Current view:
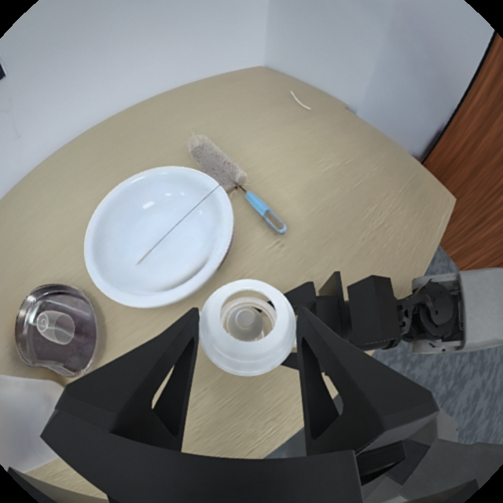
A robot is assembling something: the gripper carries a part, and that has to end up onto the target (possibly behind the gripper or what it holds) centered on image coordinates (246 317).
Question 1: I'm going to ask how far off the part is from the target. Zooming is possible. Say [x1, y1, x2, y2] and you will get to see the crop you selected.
[160, 250, 310, 400]
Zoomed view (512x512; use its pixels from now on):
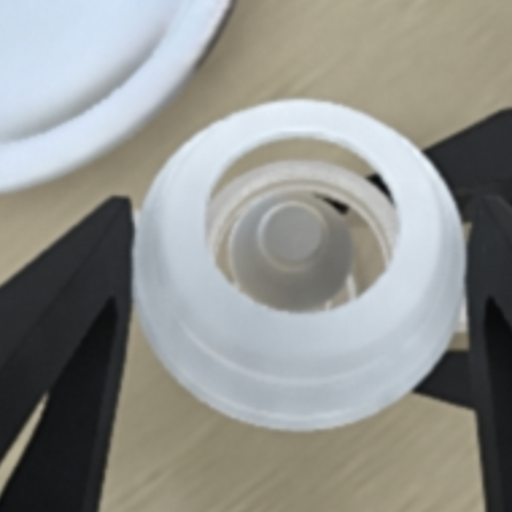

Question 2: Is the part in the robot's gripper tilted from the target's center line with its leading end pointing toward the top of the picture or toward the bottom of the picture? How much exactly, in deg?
Down, 8 degrees

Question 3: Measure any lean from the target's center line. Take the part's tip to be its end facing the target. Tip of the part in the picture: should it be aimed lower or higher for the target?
higher

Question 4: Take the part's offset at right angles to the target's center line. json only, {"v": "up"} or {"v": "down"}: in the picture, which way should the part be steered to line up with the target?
{"v": "up"}
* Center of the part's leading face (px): (298, 267)
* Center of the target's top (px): (293, 231)
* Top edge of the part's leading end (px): (298, 120)
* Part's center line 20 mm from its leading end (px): (301, 227)
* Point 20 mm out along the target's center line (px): (296, 209)
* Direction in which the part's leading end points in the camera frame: [-0.04, 0.57, 0.82]

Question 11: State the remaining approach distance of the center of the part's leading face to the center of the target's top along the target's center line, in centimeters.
Can't tell exactly when looking along the axis: probably 0.40 to 1.80 cm. A side view would settle it.
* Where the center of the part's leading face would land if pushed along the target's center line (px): (297, 274)
